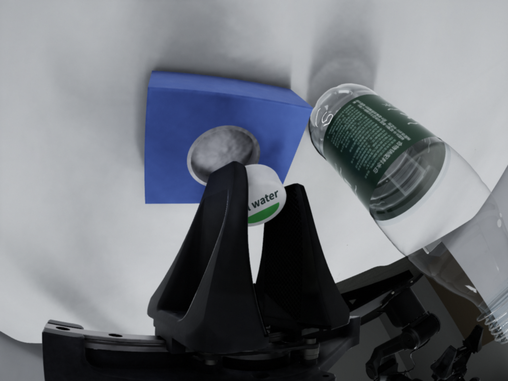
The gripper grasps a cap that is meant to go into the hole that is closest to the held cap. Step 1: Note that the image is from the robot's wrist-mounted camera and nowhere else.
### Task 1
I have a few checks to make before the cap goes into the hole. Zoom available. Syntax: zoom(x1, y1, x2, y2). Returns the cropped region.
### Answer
zoom(130, 60, 310, 240)
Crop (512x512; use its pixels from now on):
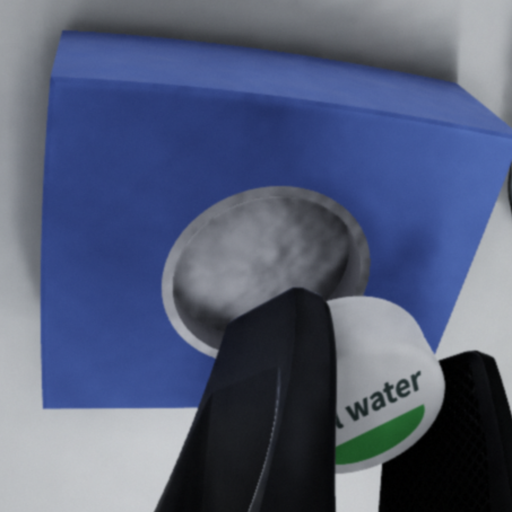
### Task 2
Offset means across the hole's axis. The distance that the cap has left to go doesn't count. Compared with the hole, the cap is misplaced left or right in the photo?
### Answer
Right
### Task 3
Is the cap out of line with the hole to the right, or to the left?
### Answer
right
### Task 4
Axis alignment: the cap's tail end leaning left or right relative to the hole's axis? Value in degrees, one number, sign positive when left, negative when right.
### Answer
0
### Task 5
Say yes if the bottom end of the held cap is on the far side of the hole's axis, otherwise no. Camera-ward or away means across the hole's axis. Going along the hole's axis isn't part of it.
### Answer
Yes
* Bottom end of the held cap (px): (341, 368)
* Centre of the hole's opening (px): (268, 281)
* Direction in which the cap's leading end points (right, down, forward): [-0.29, -0.65, 0.70]
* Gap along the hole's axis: 20.9 mm
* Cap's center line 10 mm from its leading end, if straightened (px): (357, 406)
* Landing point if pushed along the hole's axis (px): (311, 300)
